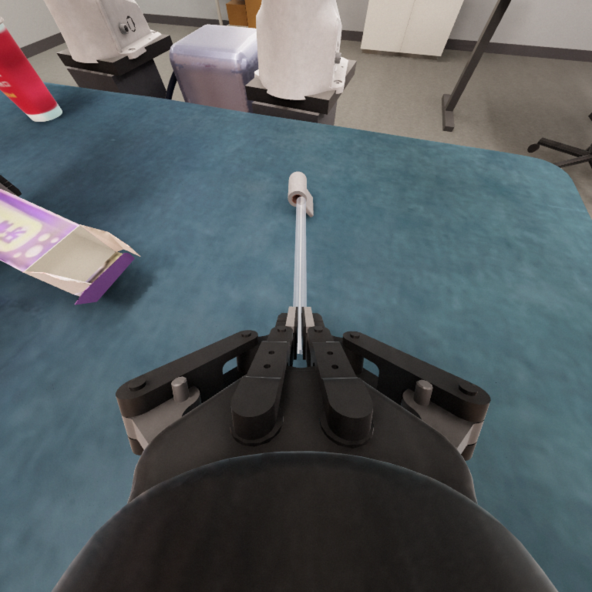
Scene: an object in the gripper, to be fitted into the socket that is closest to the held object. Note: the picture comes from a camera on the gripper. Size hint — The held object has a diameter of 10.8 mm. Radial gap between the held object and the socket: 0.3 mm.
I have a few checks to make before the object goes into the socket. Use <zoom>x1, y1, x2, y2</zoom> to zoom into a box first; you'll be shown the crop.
<zoom>250, 160, 350, 260</zoom>
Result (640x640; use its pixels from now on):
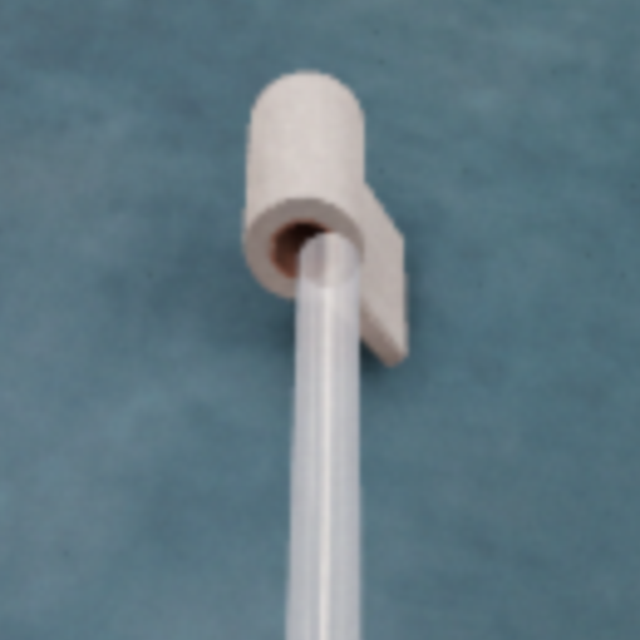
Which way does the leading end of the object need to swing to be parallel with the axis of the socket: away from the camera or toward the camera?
Toward
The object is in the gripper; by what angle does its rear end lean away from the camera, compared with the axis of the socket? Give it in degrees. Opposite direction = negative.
-6
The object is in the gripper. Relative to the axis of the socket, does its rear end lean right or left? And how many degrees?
0°
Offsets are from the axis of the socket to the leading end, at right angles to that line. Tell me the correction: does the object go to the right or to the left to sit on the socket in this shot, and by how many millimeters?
To the left, 5 millimeters
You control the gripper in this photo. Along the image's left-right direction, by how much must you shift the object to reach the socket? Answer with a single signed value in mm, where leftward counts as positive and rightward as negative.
+5 mm
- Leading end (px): (328, 261)
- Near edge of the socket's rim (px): (304, 222)
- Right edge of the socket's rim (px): (335, 251)
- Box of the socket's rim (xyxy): [272, 222, 335, 277]
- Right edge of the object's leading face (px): (358, 261)
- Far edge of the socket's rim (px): (303, 277)
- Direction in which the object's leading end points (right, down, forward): [0.02, -0.84, 0.55]
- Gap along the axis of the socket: 2 mm
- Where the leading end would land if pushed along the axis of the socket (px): (328, 252)
